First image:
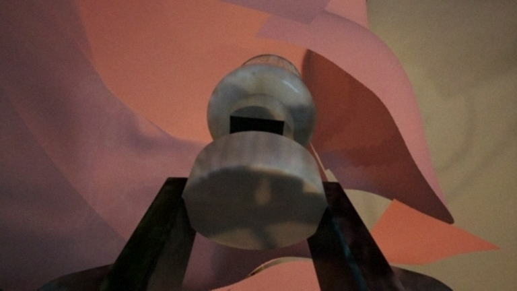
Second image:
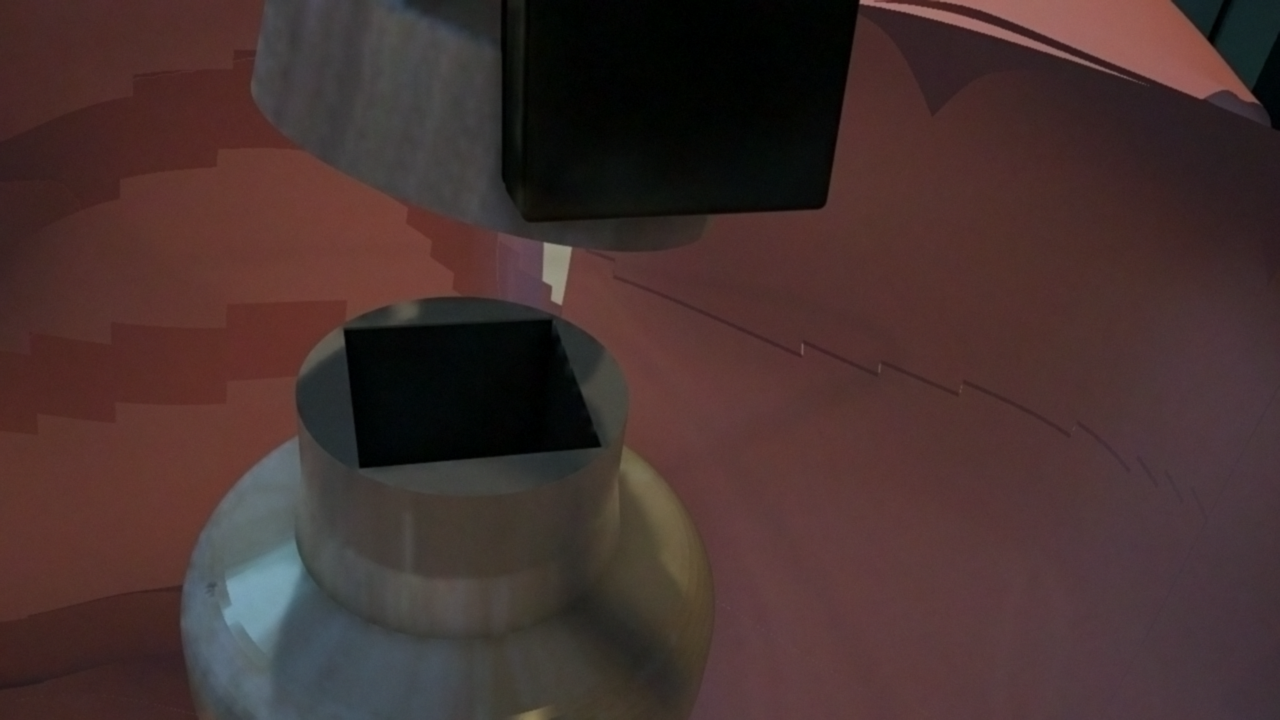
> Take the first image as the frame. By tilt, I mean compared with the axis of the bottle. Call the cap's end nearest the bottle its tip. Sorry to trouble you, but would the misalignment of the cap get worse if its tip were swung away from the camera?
No

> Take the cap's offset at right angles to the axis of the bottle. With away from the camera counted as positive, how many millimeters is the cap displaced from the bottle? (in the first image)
2 mm

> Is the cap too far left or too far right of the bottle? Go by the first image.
right

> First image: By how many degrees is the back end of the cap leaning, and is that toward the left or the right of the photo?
4.7°, toward the right.

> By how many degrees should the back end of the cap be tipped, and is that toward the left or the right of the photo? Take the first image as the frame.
4.7°, toward the left.

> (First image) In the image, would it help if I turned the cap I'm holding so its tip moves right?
Yes
